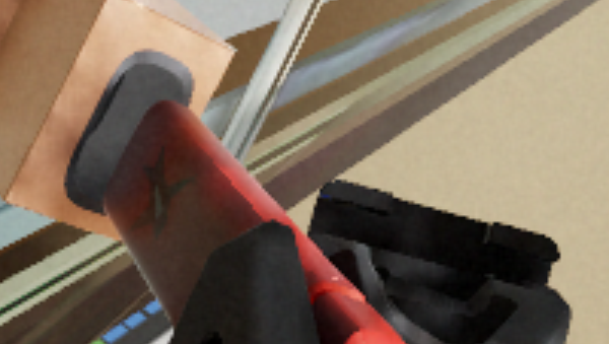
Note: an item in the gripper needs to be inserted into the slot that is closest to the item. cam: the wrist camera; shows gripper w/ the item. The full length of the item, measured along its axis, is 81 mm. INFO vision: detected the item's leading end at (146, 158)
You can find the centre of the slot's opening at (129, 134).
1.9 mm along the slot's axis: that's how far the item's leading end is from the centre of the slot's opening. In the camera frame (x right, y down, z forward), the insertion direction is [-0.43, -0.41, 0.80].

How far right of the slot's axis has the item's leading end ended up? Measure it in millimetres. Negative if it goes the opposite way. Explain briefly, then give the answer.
Leading end at (146, 158), slot at (129, 134)
Gap along the axis ≈ 1.9 mm
Pushed straight in, it lands at (143, 154)
Its miss has a component of 11.9 px right
Scale that way ≈ 5.7 px/mm
Offset = 11.9 / 5.7 = 2.1 mm
Answer: 2.1
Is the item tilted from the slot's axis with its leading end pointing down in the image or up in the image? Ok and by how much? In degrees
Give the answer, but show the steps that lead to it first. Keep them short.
Leading end at (146, 158)
30 mm back along its center line: (202, 234)
If it were straight, that would be at (203, 233)
The difference has a component of 0.9 px down in the image
At about 5.84 px/mm, that's 0.9 / 5.84 = 0.2 mm
Its tail end leans asin(0.2 / 30) = 0° that way
Answer: 0 degrees
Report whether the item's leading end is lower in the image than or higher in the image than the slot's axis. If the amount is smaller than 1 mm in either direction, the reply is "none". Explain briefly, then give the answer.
Leading end at (146, 158), slot at (129, 134)
Gap along the axis ≈ 1.9 mm
Pushed straight in, it lands at (143, 154)
Its miss has a component of 21.8 px down in the image
Scale that way ≈ 5.31 px/mm
Offset = 21.8 / 5.31 = 4.1 mm
Answer: Lower
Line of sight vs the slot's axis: 26 degrees
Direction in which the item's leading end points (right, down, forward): [-0.42, -0.42, 0.81]
